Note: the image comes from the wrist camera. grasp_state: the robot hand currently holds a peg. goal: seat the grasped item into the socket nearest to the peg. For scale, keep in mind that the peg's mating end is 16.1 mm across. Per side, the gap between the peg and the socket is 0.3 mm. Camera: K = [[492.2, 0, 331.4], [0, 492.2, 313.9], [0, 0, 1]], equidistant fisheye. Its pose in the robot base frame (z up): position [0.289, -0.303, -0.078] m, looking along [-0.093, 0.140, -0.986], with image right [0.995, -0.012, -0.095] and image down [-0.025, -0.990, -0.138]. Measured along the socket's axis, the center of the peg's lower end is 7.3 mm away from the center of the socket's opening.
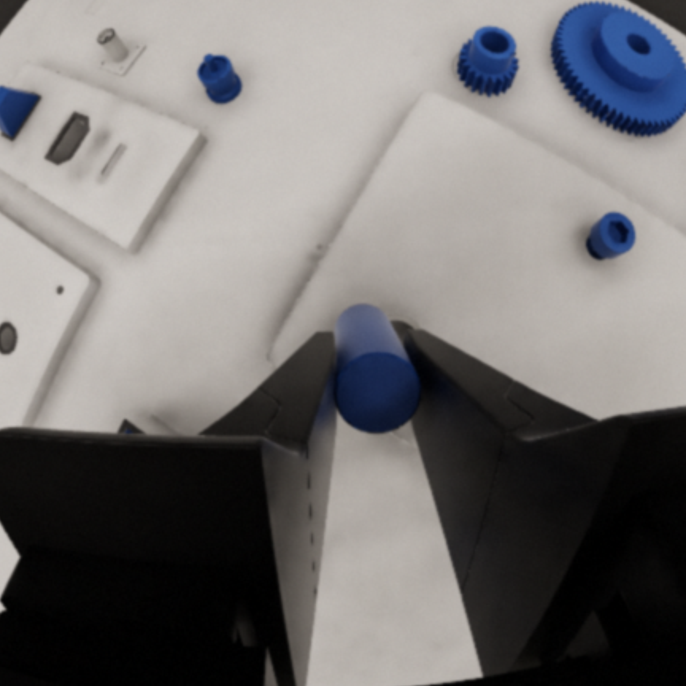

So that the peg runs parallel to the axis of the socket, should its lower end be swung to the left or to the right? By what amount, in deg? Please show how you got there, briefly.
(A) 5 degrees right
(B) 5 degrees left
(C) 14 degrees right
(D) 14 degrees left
Lower end at [362, 331]
30 mm back along its center line: [371, 363]
If it were straight, that would be at [358, 317]
The difference has a component of 12.0 px to the right
At about 4.55 px/mm, that's 12.0 / 4.55 = 2.6 mm
Its top leans asin(2.6 / 30) = 5° that way, so its lower end points to the left
=> A
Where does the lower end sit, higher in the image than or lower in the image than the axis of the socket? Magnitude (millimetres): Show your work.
Lower end at [362, 331], socket at [395, 342]
Gap along the axis ≈ 7.3 mm
Pushed straight in, it lands at [363, 334]
Its miss has a component of 9.1 px toward the top of the picture
Scale that way ≈ 3.39 px/mm
Offset = 9.1 / 3.39 = 2.7 mm
=> higher, 2.7 mm
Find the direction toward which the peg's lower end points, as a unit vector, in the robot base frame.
[-0.08, 0.34, -0.94]
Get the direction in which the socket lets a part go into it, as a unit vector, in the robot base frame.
[0.00, 0.00, -1.00]
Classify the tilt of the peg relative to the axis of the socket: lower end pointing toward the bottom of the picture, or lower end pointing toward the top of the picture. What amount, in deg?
up, 20 degrees
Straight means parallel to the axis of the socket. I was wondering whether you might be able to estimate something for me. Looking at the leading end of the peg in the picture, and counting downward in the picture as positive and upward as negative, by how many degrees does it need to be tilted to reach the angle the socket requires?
+20°
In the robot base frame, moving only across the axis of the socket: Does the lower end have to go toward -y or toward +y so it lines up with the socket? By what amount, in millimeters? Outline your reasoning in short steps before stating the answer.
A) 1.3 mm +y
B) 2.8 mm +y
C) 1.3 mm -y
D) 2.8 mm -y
Move to the right ≈ 9.4 mm, along [1.00, -0.01, 0.00]
Move toward the bottom of the picture ≈ 2.7 mm, along [-0.01, -1.00, 0.00]
y: 9.4 × -0.01 + 2.7 × -1.0 = -2.8 mm
=> D
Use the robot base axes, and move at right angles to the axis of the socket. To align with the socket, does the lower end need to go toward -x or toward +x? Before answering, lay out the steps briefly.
Move to the right ≈ 9.4 mm, along [1.00, -0.01, 0.00]
Move toward the bottom of the picture ≈ 2.7 mm, along [-0.01, -1.00, 0.00]
x: 9.4 × 1.0 + 2.7 × -0.01 = 9.4 mm
=> +x
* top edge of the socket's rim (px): [395, 314]
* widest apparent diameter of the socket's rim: 57 px
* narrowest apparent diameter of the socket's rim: 57 px
